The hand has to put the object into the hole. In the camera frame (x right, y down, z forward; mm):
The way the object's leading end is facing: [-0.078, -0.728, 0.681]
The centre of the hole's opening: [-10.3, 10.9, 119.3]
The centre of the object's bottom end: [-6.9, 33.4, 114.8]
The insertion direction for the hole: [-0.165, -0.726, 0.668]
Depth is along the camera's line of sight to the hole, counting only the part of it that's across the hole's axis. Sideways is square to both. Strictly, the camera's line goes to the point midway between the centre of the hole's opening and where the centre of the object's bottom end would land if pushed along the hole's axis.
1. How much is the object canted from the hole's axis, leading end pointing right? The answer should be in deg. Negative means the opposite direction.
5
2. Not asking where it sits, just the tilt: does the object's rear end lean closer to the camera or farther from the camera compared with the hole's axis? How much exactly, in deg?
closer, 1°
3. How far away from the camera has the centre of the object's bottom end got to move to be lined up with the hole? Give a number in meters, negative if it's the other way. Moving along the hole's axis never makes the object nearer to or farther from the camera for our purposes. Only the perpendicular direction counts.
-0.0119
